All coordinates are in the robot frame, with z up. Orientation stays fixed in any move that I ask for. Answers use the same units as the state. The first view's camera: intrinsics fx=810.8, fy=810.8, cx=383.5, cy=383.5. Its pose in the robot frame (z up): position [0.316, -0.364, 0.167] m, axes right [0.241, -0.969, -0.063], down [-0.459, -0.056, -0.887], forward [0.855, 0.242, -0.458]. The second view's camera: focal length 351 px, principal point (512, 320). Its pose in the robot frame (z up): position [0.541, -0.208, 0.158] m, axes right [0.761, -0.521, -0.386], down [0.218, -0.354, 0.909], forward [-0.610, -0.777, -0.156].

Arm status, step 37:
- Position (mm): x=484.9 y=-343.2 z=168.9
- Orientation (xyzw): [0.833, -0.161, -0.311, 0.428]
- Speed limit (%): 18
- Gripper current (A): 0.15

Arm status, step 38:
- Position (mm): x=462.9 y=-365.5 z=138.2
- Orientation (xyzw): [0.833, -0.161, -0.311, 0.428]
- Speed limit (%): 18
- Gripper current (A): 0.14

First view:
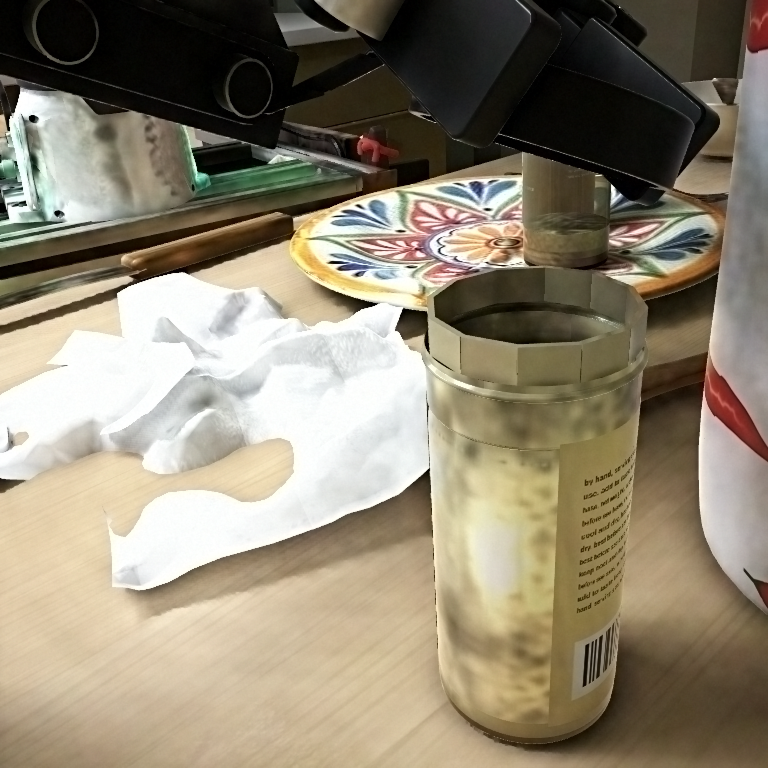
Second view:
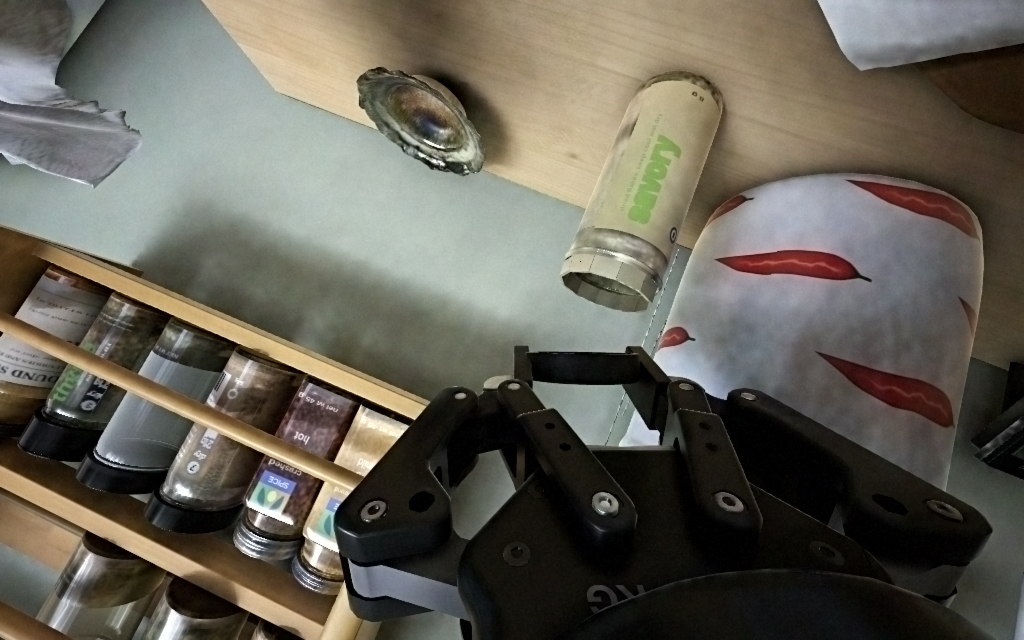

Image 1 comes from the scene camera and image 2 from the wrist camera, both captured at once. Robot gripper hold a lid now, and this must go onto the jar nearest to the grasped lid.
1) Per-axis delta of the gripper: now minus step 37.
x=-22.0 y=-22.3 z=-30.7

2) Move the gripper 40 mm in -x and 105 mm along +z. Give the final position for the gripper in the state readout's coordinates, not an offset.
x=422.9 y=-365.5 z=243.2

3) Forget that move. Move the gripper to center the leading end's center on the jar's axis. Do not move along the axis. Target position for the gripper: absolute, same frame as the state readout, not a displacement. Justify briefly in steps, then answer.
Now at x=462.9 y=-365.5 z=138.2
Move by x=0.1 y=0.2 z=0.0
x: 462.9 + 0.1 = 463.0
y: -365.5 + 0.2 = -365.3
z: 138.2 + 0.0 = 138.2
Answer: x=463.0 y=-365.3 z=138.2
